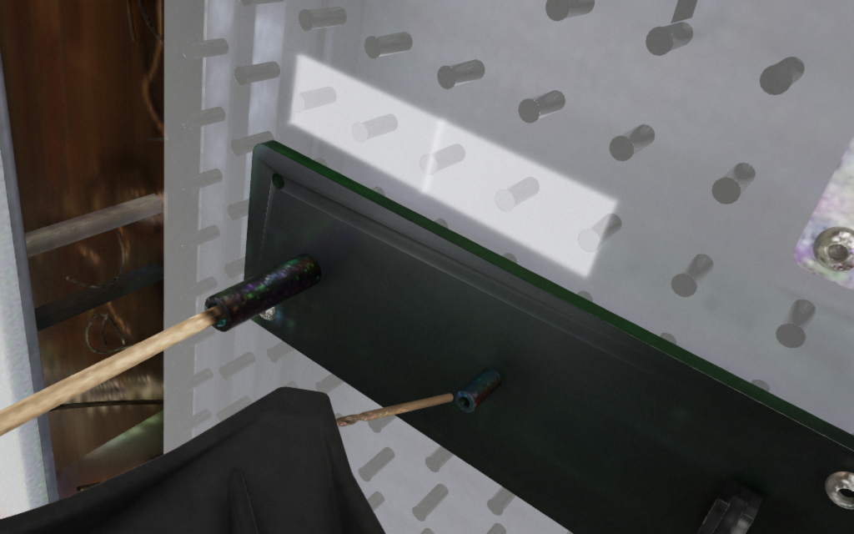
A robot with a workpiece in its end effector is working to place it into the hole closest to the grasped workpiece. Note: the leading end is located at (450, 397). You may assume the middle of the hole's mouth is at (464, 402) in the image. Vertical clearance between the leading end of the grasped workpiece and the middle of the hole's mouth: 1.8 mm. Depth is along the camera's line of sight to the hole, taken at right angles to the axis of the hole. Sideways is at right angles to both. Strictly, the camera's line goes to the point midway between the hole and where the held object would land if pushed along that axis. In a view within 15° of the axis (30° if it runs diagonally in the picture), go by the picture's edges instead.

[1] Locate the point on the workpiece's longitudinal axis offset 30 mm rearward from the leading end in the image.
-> (364, 416)
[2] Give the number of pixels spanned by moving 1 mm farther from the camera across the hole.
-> 2.6
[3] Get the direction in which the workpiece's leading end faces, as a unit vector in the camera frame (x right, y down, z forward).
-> [0.72, -0.04, 0.69]
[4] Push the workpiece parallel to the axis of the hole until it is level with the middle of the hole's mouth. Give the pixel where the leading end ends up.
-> (454, 394)
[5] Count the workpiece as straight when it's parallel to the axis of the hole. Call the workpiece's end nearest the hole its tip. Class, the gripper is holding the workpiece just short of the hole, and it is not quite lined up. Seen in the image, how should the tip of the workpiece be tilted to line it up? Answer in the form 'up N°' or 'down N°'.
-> up 19.4°
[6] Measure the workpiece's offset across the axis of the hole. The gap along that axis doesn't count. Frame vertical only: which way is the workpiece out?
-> Toward the top
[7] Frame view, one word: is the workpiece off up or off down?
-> up
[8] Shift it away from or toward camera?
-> Toward
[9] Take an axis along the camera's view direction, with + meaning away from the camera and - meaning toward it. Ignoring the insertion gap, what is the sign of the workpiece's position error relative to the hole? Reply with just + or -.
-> +
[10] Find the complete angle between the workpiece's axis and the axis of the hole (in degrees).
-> 19.7 degrees
